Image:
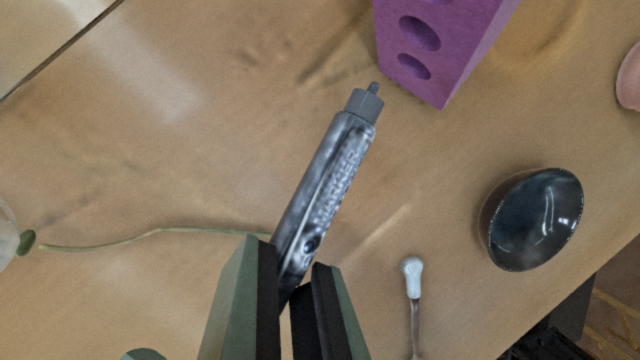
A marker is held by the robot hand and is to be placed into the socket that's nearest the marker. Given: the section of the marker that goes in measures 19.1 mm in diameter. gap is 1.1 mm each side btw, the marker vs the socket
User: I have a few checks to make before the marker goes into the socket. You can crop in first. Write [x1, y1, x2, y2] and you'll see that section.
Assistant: [160, 0, 450, 290]
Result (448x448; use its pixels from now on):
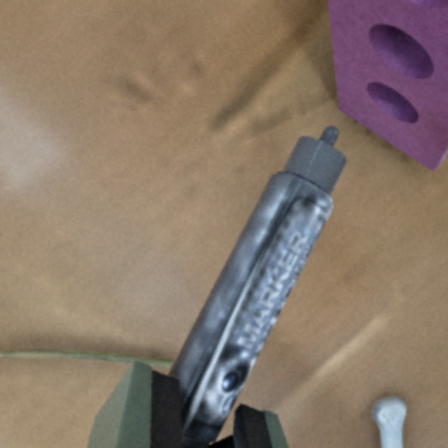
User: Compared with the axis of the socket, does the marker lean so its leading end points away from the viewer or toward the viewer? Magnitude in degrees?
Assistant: away, 7°
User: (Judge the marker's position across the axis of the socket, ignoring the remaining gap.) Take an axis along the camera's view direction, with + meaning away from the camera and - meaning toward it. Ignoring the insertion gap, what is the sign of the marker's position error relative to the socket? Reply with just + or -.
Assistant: -
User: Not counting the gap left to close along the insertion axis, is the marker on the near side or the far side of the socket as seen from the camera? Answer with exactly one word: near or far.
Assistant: near
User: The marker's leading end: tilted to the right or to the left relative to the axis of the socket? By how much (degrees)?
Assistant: left, 10°
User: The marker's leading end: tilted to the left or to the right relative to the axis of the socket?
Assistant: left
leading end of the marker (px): [334, 126]
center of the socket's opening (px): [400, 52]
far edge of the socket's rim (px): [390, 65]
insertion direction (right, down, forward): [0.60, -0.80, -0.09]
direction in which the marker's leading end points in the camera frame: [0.45, -0.89, 0.03]
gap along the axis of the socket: 28 mm
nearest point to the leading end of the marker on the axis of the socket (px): [337, 136]
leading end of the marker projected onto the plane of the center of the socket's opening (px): [399, 39]
